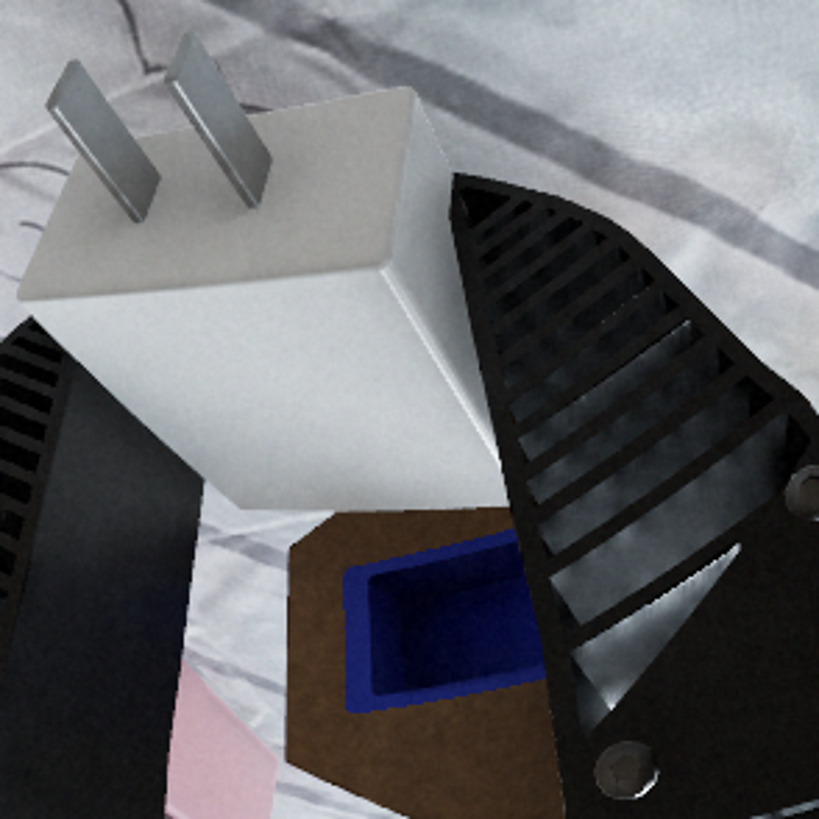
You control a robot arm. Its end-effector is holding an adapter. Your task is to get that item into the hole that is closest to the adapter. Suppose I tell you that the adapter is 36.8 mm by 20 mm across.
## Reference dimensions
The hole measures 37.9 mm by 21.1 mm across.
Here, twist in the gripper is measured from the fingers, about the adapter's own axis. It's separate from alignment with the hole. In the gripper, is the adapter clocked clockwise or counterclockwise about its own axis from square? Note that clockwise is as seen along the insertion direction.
clockwise

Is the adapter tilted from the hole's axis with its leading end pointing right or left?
left

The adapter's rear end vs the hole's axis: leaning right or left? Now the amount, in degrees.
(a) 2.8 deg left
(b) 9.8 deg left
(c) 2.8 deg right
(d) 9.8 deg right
c
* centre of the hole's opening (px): x=488, y=610

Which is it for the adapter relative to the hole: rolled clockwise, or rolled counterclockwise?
clockwise

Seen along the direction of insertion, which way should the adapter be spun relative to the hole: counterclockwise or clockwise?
It should be spun counterclockwise.
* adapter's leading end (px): x=387, y=440

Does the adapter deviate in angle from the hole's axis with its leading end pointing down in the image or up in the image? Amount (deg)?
up, 4.0 deg

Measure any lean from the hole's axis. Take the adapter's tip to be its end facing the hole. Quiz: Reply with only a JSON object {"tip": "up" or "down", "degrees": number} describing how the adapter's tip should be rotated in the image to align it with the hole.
{"tip": "down", "degrees": 4.0}
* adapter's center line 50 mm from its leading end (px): x=187, y=170
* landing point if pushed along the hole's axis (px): x=486, y=559

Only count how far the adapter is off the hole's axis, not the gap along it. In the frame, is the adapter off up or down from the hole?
up

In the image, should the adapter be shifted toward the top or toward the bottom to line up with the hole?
Toward the bottom
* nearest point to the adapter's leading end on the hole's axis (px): x=386, y=501
